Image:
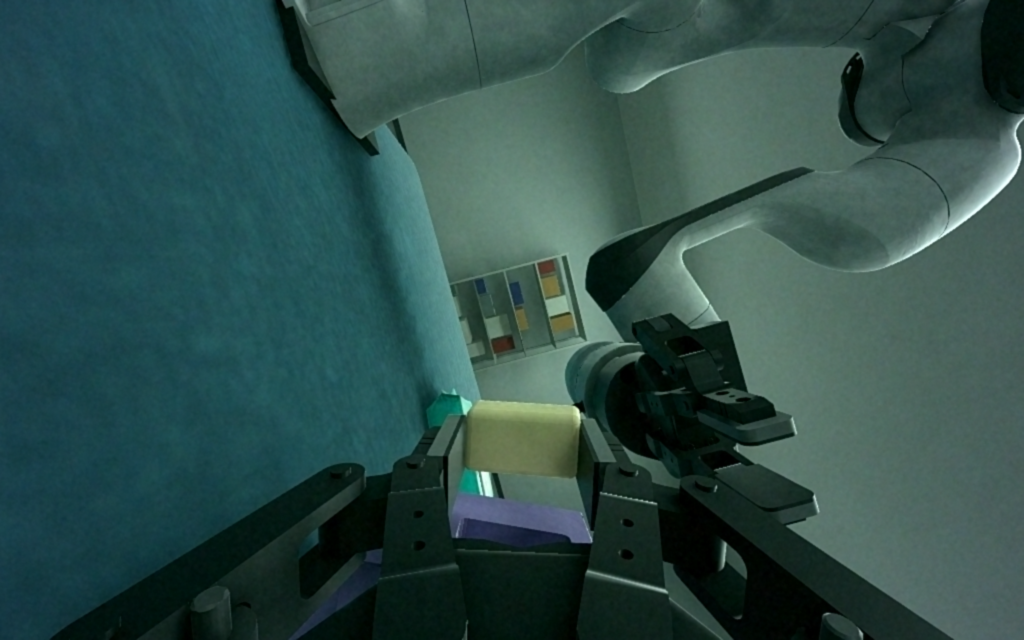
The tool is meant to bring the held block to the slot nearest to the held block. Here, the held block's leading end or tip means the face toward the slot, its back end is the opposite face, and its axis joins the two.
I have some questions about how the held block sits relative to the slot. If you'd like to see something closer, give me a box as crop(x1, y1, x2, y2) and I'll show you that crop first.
crop(370, 360, 630, 620)
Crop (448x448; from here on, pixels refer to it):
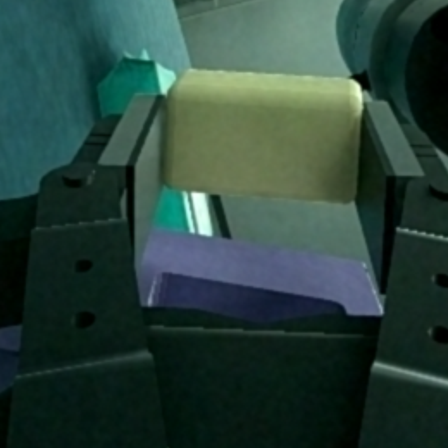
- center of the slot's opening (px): (250, 305)
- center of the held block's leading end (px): (260, 185)
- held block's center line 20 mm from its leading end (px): (261, 100)
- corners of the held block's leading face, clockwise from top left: (177, 164), (352, 177), (354, 209), (161, 193)
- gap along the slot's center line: 26.8 mm
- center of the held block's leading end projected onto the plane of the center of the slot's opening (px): (240, 304)
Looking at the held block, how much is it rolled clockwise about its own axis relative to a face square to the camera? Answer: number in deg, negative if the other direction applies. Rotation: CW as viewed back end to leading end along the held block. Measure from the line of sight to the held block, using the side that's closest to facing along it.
6
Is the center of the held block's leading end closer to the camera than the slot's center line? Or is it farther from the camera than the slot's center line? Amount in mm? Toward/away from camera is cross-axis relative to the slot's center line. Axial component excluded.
closer, 0.3 mm
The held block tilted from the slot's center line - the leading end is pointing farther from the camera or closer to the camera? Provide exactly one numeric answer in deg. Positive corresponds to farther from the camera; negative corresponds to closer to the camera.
9
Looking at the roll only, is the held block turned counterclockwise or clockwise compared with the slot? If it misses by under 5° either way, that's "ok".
clockwise
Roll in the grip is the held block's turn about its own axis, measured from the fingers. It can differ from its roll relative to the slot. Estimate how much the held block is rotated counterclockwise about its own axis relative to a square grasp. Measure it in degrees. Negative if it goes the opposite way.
-6
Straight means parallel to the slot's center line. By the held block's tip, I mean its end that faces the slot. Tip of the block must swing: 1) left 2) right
1
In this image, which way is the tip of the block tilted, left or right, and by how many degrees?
Right, 8 degrees
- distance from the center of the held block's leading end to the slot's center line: 2.2 mm
